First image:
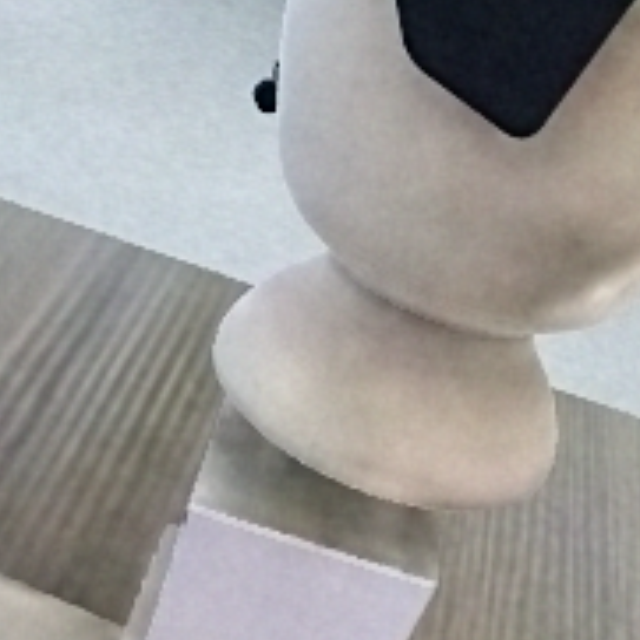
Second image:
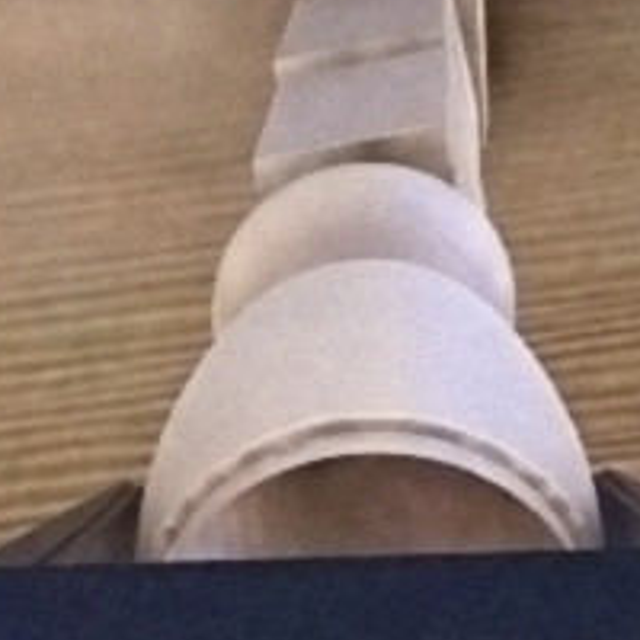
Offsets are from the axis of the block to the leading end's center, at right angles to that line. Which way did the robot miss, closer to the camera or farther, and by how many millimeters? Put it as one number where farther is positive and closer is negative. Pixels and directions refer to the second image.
+2.6 mm
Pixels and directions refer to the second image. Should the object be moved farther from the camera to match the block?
No
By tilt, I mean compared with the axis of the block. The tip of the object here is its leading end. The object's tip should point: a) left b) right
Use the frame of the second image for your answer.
b
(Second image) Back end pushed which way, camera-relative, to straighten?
Away from the camera.
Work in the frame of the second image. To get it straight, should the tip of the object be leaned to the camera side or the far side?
Lean it 1.7° to the camera side.
